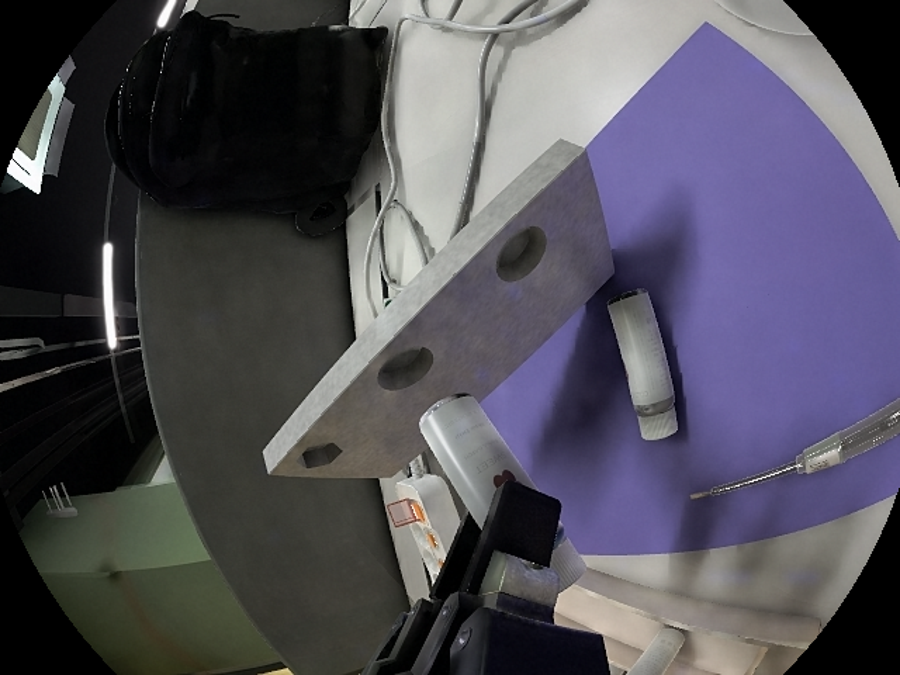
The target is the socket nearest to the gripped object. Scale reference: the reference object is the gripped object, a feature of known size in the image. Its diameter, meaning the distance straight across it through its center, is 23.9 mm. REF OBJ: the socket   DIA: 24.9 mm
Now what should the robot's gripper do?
Tilt the gripped object's tail end 4° towards the camera, pivoting on its leading end. Shift the gripped object 4.6 mm left and 4.9 mm towards the camera. Then slide it straight in.
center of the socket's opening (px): [406, 369]
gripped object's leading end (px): [444, 409]
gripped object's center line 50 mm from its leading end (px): [517, 521]
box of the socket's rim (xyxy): [377, 346, 433, 390]
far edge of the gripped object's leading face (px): [449, 418]
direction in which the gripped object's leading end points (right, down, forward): [-0.50, -0.70, 0.51]
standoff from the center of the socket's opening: 21.7 mm
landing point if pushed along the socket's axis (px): [419, 369]
